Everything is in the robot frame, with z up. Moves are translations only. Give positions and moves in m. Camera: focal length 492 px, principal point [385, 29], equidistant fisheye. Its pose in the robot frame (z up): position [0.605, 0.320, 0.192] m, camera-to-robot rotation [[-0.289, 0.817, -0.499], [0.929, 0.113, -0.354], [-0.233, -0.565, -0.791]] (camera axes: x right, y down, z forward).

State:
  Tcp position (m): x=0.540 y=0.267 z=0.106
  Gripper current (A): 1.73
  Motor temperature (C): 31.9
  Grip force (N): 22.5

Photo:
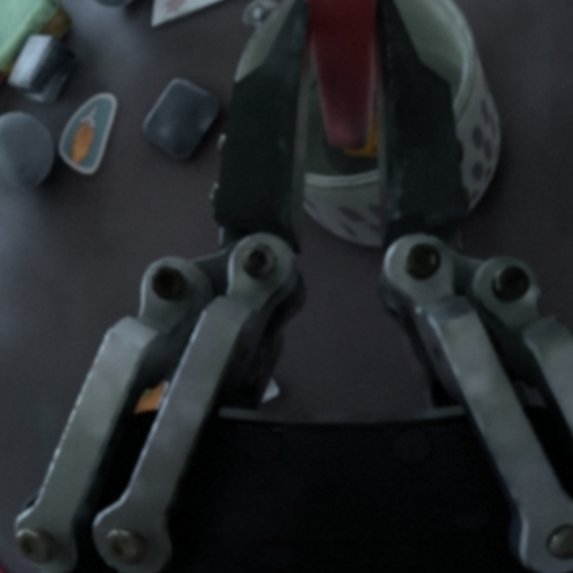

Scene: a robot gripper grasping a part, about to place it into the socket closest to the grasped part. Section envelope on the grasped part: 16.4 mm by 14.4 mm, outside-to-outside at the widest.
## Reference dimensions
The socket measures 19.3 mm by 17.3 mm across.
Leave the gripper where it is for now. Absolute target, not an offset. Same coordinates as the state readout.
x=0.540 y=0.267 z=0.106
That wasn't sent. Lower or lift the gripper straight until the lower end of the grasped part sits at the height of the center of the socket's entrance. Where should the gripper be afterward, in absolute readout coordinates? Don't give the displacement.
x=0.540 y=0.267 z=0.088
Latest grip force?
22.5 N
